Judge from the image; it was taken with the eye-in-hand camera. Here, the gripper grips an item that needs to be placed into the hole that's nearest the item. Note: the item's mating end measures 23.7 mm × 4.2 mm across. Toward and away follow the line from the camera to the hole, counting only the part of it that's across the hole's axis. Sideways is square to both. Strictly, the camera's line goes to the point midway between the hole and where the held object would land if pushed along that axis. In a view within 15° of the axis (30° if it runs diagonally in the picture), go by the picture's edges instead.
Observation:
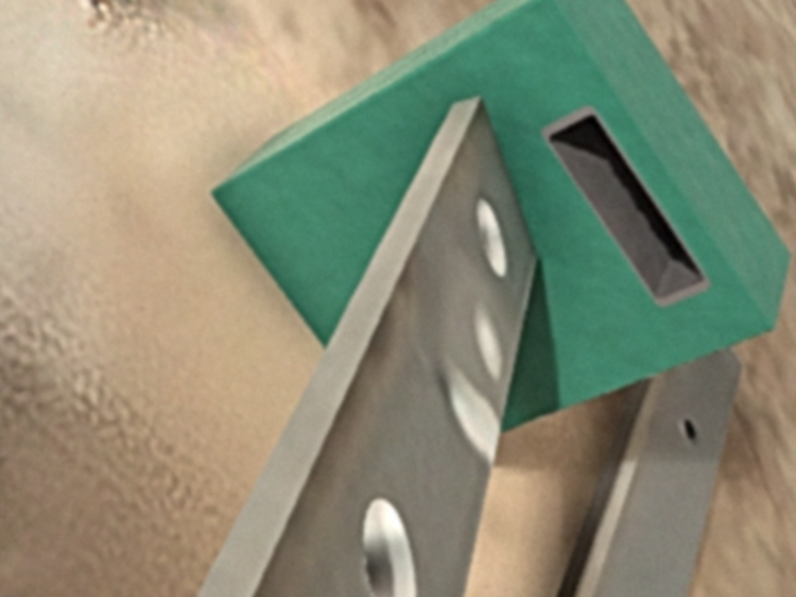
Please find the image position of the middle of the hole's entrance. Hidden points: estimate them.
[626, 208]
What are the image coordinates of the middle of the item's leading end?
[495, 180]
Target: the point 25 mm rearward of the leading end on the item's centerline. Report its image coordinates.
[470, 256]
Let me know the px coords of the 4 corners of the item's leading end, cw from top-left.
[452, 103], [482, 94], [538, 255], [509, 263]
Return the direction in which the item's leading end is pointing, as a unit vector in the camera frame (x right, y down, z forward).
[0.15, -0.29, 0.94]
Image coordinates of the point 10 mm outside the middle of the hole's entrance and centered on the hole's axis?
[608, 246]
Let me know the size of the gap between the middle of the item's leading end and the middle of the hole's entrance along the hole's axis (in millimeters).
2.6
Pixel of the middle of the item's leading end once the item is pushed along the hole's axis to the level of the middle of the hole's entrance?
[502, 171]
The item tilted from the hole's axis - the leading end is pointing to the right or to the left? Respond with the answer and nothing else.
Left
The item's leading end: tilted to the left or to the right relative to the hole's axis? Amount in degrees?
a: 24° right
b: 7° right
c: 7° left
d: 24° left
c
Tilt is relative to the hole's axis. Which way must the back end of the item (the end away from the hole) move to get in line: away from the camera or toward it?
Away from the camera
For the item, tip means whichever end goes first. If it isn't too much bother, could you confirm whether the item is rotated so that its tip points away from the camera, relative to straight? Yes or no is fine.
Yes
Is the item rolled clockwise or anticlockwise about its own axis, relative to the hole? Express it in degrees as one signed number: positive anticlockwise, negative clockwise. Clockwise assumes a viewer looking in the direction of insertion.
-15
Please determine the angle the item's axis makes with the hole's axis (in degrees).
14
